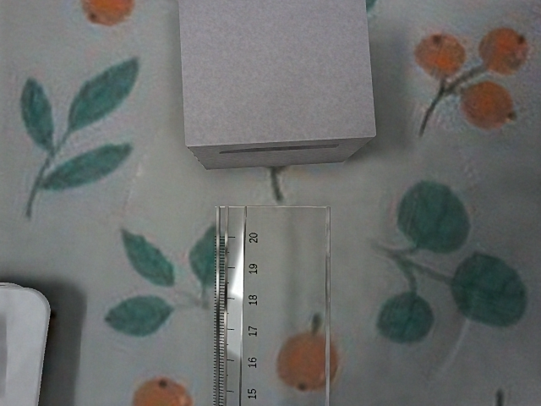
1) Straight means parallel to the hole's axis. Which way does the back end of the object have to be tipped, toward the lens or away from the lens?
Toward the lens
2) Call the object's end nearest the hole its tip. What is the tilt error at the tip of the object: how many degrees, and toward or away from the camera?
3° toward the camera
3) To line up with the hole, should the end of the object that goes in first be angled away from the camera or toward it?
away
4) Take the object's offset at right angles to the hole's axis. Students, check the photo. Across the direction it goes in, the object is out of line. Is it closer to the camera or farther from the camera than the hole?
Closer
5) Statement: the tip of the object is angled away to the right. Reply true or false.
true
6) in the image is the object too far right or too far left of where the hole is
too far left
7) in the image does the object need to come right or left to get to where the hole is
right
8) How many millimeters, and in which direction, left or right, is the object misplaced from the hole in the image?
3.6 mm, left
